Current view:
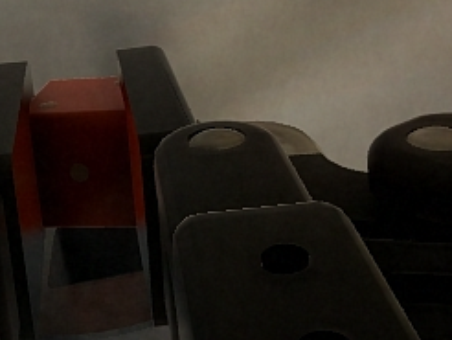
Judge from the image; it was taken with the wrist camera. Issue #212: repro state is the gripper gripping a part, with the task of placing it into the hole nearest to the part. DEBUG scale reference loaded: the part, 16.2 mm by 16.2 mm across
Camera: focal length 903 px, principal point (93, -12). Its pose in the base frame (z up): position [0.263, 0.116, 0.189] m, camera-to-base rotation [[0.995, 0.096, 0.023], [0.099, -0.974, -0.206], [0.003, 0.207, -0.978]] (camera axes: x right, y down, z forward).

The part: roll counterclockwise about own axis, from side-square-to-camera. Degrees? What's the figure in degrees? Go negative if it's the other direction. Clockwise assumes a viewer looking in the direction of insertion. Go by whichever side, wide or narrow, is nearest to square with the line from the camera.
-16

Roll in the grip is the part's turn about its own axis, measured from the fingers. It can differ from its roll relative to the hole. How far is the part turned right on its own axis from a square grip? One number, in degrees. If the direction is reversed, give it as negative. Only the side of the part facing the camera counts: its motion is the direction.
-15

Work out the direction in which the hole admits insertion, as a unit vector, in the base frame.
[0.32, -0.95, 0.00]

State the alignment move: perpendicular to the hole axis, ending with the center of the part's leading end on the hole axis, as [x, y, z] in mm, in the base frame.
[0.2, 0.1, -0.1]

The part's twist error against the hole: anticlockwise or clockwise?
The twist error is clockwise.

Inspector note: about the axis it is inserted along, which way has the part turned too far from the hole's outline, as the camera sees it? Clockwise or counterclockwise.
clockwise

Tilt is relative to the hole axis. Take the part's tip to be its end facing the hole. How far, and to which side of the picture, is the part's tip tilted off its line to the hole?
6° to the left

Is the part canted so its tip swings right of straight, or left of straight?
Left

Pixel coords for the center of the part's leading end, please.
(100, 203)

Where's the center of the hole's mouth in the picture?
(112, 244)

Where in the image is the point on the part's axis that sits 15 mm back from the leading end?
(87, 101)

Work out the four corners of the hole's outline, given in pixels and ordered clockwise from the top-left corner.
(55, 226), (170, 203), (178, 264), (46, 290)

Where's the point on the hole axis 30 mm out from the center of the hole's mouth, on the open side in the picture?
(63, 44)

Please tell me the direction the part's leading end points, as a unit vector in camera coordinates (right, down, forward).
[0.12, 0.97, 0.19]

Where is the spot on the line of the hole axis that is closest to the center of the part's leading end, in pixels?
(102, 202)

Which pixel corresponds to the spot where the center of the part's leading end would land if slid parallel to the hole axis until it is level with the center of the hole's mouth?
(110, 244)
